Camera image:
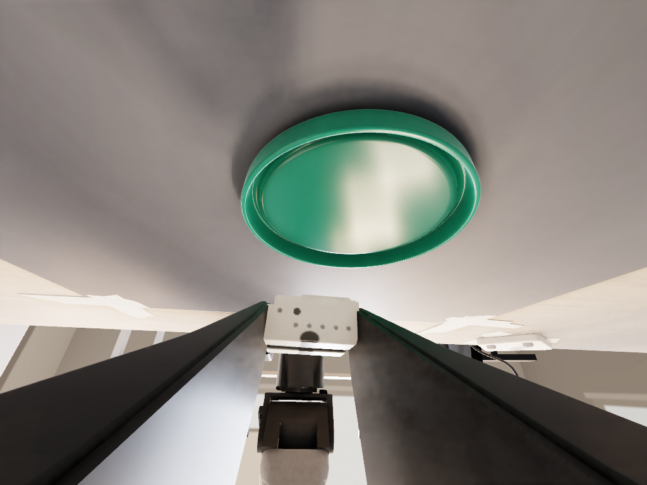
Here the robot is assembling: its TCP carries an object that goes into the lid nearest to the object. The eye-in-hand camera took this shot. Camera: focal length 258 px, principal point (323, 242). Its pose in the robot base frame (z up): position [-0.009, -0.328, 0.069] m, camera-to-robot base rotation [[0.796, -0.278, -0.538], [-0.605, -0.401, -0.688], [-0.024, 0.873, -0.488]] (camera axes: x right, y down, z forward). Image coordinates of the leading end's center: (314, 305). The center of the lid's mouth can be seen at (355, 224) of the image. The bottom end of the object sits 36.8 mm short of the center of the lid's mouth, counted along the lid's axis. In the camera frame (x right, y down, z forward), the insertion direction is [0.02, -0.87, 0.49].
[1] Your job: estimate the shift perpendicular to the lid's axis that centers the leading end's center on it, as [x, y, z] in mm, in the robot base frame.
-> [6.5, -16.2, 0.0]
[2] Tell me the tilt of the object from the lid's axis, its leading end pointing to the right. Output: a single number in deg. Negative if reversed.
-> +0.6
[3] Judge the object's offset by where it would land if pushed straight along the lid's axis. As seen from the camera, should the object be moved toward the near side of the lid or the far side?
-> far
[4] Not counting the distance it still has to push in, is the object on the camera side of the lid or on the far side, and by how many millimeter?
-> On the camera side, 9.7 mm.
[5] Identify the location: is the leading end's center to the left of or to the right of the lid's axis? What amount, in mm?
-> Left, 14.5 mm
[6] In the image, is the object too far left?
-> Yes
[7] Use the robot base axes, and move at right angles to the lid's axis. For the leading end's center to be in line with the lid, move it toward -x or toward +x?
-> +x
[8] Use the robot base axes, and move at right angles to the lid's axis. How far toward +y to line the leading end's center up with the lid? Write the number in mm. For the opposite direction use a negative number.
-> -16.2
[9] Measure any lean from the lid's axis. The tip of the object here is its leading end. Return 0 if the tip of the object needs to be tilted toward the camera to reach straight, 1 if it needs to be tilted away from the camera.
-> 0
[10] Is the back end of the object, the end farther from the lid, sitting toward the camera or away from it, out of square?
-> Toward the camera
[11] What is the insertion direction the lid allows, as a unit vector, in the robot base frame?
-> [0.00, 0.00, -1.00]
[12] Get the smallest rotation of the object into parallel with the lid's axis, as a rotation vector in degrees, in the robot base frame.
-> [2, -1, 0]
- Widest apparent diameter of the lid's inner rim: 228 px
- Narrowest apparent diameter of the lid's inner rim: 132 px
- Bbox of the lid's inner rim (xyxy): [246, 134, 474, 266]
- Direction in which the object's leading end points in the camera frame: [0.04, -0.85, 0.52]
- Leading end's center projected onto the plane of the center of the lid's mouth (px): (318, 210)
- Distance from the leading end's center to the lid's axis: 17.4 mm
